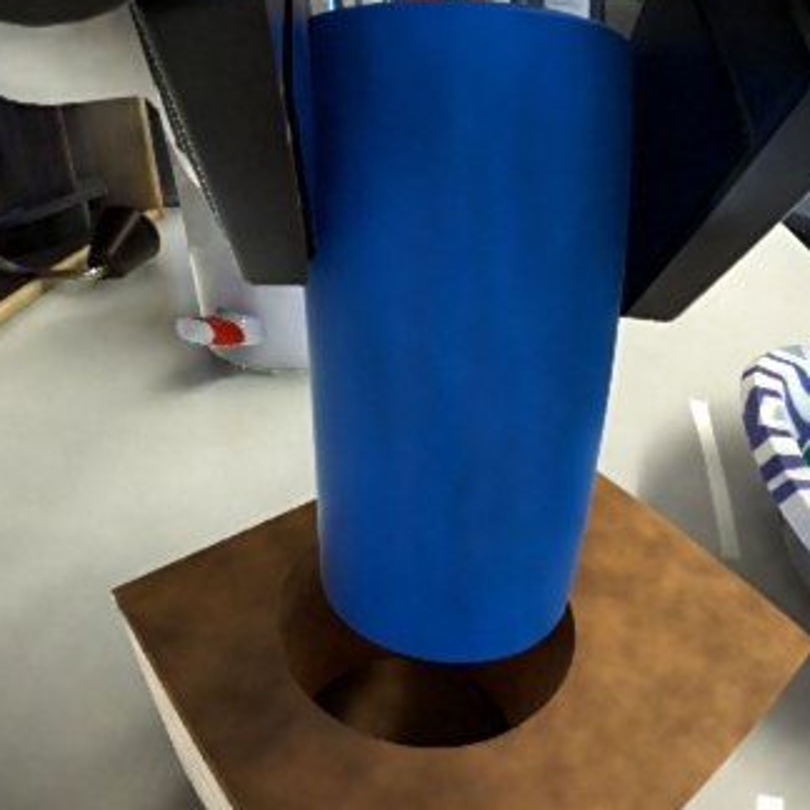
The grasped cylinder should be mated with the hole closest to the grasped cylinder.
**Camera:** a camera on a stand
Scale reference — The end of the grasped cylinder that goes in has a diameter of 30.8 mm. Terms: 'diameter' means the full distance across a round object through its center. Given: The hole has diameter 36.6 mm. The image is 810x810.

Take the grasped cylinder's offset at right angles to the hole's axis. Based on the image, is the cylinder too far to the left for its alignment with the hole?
No

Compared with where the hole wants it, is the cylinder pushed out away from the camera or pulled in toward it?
Pushed out

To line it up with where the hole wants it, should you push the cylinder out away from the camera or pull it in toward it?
Pull in

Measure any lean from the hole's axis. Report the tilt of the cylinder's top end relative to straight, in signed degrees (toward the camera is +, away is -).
-9°

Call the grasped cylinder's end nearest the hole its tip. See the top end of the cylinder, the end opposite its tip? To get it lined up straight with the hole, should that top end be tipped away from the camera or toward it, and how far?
Toward the camera, 9 degrees.

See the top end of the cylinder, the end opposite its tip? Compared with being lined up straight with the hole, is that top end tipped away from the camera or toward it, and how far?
Away from the camera, 9 degrees.
